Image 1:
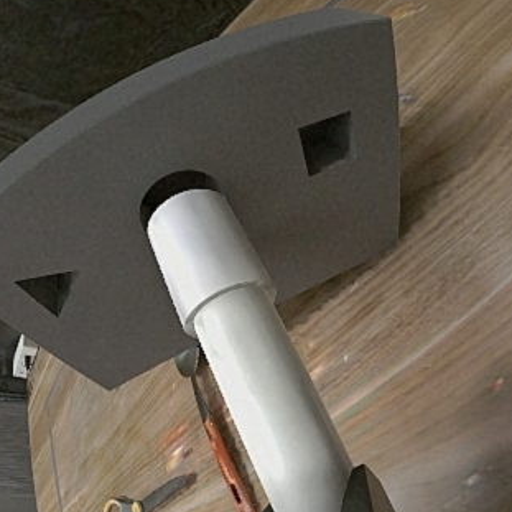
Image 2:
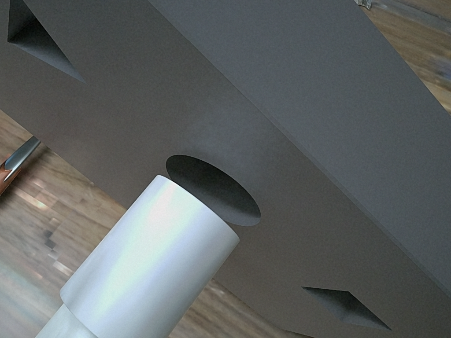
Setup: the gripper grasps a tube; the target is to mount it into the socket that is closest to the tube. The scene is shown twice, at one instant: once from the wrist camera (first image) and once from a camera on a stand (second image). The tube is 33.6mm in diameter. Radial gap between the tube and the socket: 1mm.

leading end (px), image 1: (188, 221)
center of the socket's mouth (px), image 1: (183, 209)
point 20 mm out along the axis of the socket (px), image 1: (195, 236)
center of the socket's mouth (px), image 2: (211, 192)
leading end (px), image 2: (198, 208)
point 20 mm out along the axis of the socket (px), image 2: (177, 243)
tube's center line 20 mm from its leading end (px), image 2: (158, 258)
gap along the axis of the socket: 6.3 mm
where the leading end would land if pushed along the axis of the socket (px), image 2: (208, 193)
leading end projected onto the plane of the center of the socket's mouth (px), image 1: (185, 213)
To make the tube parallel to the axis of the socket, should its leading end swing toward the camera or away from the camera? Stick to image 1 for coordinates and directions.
away
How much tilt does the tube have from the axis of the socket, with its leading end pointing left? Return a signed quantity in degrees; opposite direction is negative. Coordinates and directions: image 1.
0
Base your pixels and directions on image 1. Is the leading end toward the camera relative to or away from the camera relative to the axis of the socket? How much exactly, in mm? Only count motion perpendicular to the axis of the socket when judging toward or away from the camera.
away, 2.3 mm
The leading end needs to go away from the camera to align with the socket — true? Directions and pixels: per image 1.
no
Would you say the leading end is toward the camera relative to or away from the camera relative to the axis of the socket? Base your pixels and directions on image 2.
away
